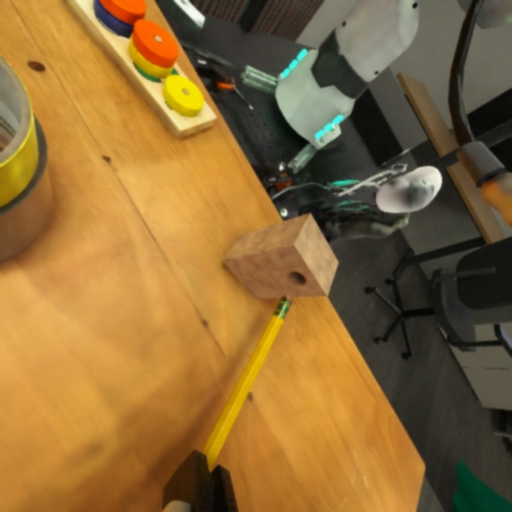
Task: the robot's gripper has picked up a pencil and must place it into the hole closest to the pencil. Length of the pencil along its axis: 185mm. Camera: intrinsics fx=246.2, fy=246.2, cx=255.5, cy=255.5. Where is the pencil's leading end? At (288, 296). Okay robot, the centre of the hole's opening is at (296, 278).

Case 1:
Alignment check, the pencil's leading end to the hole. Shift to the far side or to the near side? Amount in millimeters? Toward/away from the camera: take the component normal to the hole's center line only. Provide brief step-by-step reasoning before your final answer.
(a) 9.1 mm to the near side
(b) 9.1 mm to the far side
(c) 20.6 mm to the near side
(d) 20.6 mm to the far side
Leading end at (288, 296), hole at (296, 278)
Gap along the axis ≈ 10.9 mm
Pushed straight in, it lands at (293, 285)
Its miss has a component of 7.5 px to the far side
Scale that way ≈ 0.82 px/mm
Offset = 7.5 / 0.82 = 9.1 mm
Final answer: a
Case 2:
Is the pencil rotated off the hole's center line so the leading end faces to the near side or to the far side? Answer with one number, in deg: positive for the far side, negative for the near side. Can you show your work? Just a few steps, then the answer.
If it were straight, the pencil would be seen about 57° from end-on
It's seen about 61° from end-on
Its back end leans 61 - 57 = 4° to the far side, so its leading end points to the near side
Final answer: -4
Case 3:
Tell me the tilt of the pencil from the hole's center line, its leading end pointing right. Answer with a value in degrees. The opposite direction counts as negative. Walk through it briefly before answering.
Leading end at (288, 296)
50 mm back along its center line: (255, 361)
If it were straight, that would be at (259, 361)
The difference has a component of 3.2 px left
At about 1.7 px/mm, that's 3.2 / 1.7 = 1.9 mm
Its back end leans asin(1.9 / 50) = 2° that way, so its leading end points right
Final answer: 2
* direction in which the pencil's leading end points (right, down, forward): [0.47, -0.70, 0.54]
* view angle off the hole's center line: 53°
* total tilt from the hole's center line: 5°
